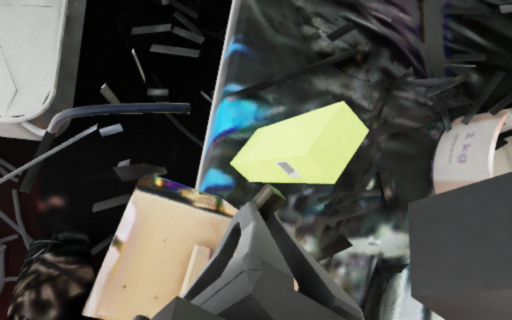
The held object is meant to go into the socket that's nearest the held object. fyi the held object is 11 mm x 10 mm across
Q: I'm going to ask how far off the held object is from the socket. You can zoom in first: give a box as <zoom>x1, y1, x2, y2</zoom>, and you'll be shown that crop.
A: <zoom>230, 130, 330, 230</zoom>
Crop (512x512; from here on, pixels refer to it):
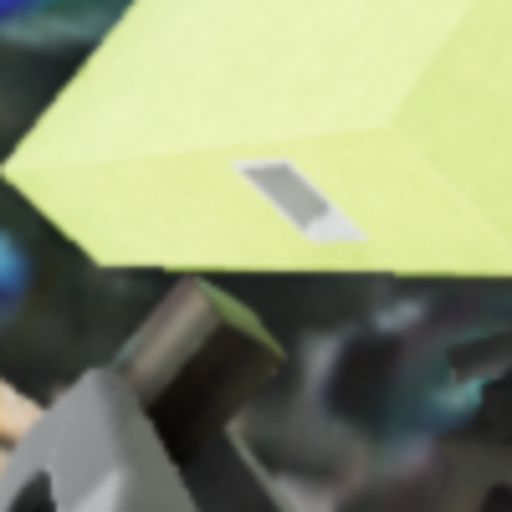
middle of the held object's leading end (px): (236, 312)
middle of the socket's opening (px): (298, 200)
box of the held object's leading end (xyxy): [185, 269, 288, 357]
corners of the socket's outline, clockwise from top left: (239, 168), (287, 163), (359, 234), (308, 235)
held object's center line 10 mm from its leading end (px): (179, 380)
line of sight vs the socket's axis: 69°
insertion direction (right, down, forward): [0.58, -0.75, 0.32]
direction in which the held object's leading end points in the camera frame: [0.62, -0.77, -0.16]
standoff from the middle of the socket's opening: 16.2 mm
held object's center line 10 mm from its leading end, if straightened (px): (184, 384)
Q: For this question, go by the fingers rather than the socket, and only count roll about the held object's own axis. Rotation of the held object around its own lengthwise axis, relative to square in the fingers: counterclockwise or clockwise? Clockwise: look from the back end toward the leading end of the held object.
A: clockwise
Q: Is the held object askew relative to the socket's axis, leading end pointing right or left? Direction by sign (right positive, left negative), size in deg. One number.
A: 4
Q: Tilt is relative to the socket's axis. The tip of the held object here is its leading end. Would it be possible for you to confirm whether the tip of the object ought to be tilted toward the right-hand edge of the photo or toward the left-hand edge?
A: It ought to be tilted toward the left-hand edge.
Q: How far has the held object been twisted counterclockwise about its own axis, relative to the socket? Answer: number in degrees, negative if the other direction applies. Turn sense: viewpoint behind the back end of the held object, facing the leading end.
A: -17
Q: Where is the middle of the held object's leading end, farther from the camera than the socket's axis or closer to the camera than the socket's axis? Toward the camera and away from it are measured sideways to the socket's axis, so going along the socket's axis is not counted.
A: closer
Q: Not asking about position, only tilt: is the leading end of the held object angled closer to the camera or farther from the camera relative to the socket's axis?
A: closer
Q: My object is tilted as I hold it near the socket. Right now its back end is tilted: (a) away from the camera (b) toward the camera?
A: a
